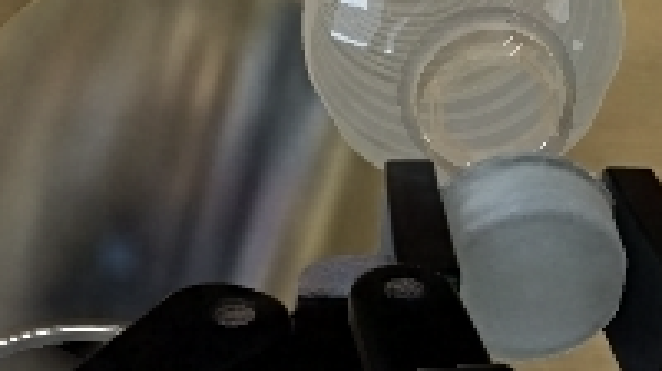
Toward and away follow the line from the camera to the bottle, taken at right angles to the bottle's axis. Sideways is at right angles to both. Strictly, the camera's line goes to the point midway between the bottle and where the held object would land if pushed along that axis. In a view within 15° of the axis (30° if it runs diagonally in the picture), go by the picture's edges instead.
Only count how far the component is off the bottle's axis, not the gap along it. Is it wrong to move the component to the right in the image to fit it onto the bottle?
No

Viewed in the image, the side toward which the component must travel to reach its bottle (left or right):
Right

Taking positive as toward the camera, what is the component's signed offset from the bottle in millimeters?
-6.5 mm

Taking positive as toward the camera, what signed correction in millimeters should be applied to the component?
+6.5 mm

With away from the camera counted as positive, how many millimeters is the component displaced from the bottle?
6.5 mm

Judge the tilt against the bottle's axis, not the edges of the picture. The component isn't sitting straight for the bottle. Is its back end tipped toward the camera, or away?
Away

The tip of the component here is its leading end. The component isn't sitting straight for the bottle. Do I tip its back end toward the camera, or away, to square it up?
Toward
